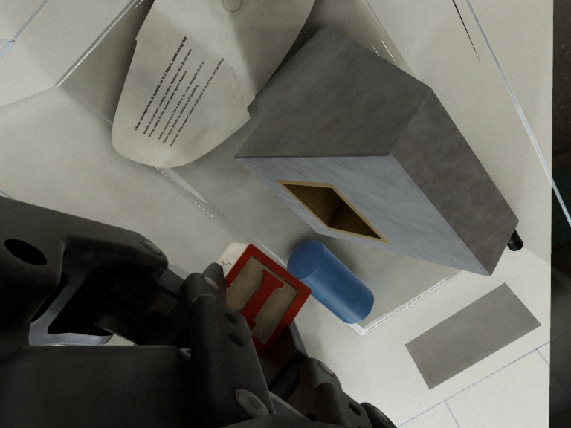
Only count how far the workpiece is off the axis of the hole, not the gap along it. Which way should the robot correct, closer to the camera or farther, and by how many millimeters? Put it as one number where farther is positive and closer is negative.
-7 mm
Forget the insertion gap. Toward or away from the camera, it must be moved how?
Toward the camera
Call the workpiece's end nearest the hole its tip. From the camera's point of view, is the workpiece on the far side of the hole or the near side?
The far side
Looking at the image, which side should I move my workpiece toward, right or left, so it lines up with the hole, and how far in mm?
Right, 8 mm
